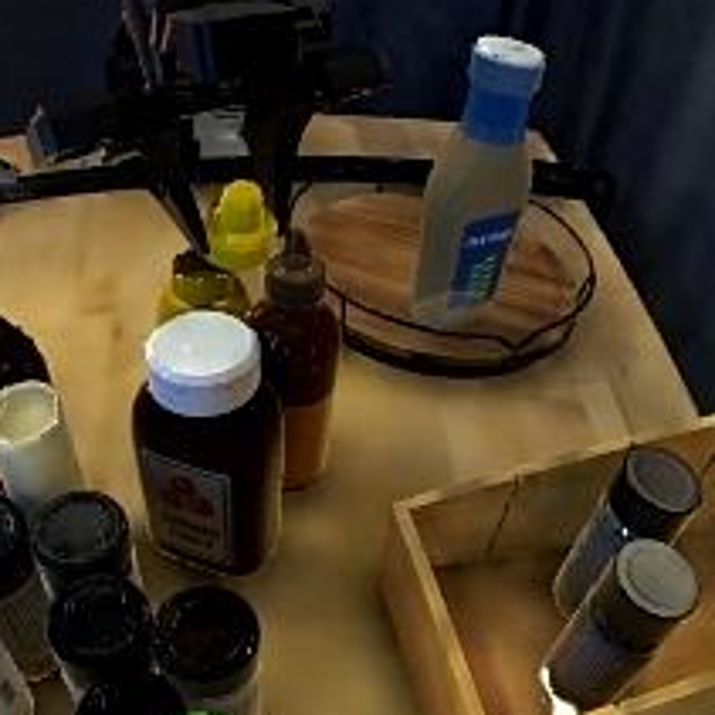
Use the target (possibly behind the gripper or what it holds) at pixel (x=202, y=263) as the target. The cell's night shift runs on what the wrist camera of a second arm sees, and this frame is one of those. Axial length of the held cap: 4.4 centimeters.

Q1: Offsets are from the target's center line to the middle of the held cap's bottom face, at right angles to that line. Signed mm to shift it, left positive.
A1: 18.6 mm

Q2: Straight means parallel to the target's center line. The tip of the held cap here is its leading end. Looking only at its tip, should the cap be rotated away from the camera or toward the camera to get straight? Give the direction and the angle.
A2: Toward the camera, 15°

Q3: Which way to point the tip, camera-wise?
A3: Toward the camera.

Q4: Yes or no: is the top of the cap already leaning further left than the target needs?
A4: no
